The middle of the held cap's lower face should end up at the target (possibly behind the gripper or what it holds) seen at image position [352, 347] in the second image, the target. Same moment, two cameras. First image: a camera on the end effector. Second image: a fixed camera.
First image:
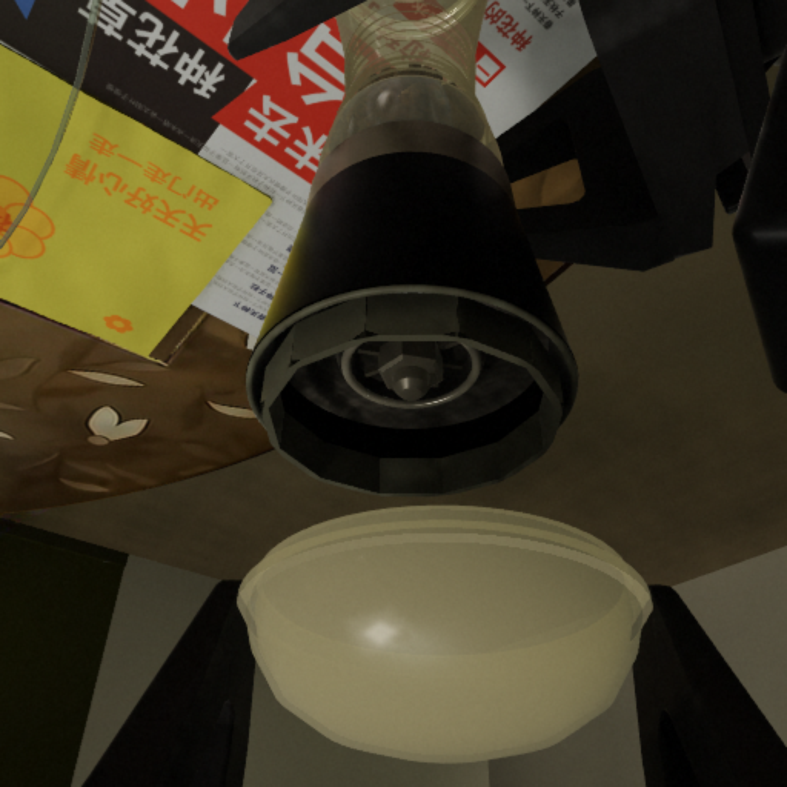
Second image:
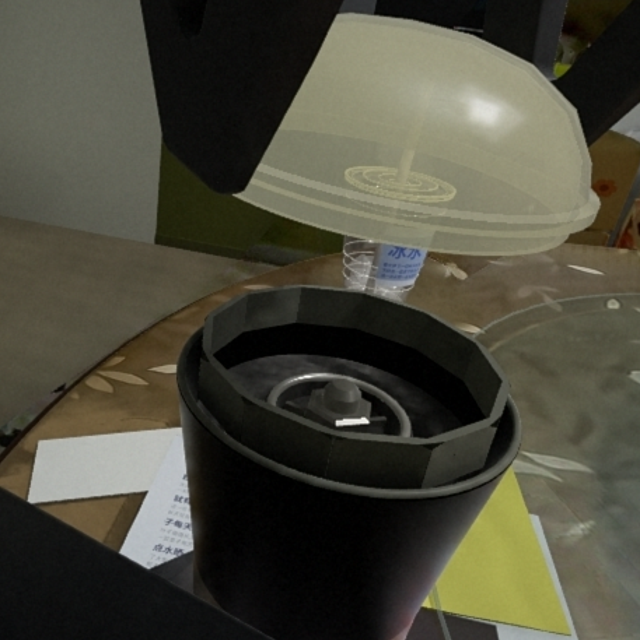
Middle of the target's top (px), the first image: (410, 429)
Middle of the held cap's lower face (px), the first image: (440, 596)
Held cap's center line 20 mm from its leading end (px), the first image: (442, 745)
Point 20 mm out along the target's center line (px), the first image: (411, 537)
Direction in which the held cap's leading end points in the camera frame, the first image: [0.03, -0.78, 0.62]
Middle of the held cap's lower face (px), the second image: (372, 177)
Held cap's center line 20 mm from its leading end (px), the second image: (410, 28)
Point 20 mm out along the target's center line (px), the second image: (377, 235)
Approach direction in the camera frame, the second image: [-0.12, 0.90, 0.42]
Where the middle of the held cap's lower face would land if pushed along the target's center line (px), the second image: (335, 353)
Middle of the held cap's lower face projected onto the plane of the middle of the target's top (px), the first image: (435, 427)
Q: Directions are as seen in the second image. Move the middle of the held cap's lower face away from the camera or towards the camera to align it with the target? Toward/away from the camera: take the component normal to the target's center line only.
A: Away
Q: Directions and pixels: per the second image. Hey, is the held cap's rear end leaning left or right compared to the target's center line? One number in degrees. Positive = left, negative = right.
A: -3
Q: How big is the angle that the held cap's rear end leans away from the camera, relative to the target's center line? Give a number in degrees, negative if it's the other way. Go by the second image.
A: -2
